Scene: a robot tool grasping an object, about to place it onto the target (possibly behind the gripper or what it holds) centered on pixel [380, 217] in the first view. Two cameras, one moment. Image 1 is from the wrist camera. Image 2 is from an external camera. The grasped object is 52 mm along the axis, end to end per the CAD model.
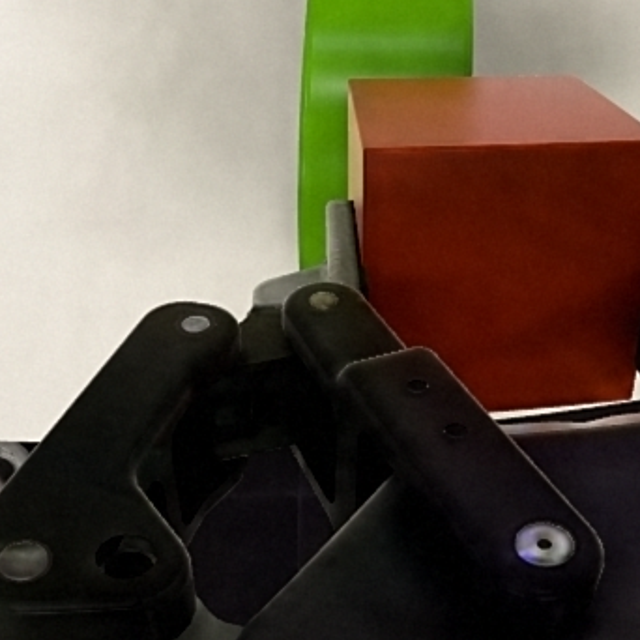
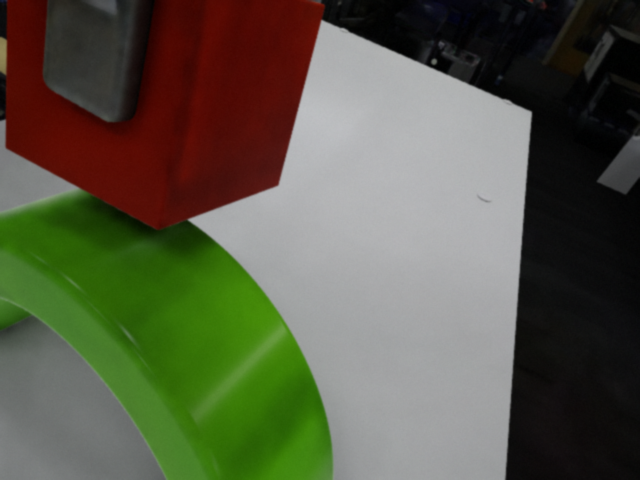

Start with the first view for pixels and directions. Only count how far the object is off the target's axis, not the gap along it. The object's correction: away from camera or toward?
Away from the camera.

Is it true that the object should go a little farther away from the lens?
Yes

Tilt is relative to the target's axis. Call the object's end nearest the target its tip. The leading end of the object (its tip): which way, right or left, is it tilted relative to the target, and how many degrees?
Left, 7°

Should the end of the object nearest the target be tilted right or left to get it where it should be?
right

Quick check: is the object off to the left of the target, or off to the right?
It's off to the right.

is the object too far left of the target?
no

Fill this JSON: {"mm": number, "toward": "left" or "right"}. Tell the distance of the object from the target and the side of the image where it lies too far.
{"mm": 19, "toward": "right"}

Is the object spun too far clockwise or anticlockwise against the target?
anticlockwise

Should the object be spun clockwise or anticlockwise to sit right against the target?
clockwise

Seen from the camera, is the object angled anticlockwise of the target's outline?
Yes

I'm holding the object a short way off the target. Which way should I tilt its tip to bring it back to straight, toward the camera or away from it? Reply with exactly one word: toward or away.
toward

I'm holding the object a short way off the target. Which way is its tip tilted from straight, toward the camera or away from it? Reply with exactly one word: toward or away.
away

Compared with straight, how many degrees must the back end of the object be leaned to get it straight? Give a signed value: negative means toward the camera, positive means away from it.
+7°
